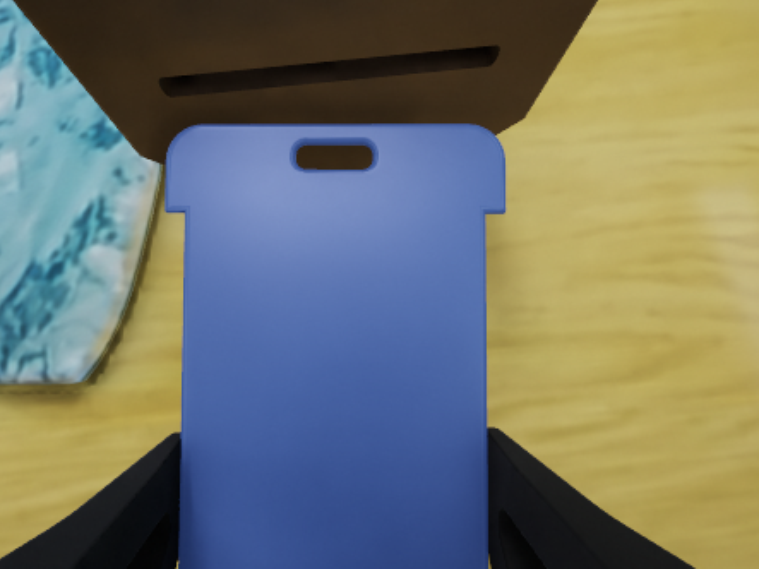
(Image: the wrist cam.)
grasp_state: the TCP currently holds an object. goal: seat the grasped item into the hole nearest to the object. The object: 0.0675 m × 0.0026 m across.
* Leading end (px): [334, 124]
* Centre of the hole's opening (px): [329, 72]
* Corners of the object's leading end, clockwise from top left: [187, 122], [483, 122], [479, 125], [191, 126]
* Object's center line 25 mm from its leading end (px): [333, 249]
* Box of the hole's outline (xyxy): [155, 44, 502, 97]
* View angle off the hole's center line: 55°
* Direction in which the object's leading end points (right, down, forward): [0.01, -1.00, 0.05]
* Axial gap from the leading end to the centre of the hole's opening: 14.3 mm
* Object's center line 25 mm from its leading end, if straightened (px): [347, 243]
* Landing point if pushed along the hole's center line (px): [327, 63]
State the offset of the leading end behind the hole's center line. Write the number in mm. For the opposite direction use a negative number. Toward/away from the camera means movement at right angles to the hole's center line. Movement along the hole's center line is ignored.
-2.9
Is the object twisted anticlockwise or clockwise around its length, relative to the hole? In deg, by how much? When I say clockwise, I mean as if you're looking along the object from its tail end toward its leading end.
1° anticlockwise
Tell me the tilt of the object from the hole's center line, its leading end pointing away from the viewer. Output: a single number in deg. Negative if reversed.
-15
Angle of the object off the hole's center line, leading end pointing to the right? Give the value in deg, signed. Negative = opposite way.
7
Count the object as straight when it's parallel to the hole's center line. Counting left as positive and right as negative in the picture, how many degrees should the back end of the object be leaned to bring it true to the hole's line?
-7°
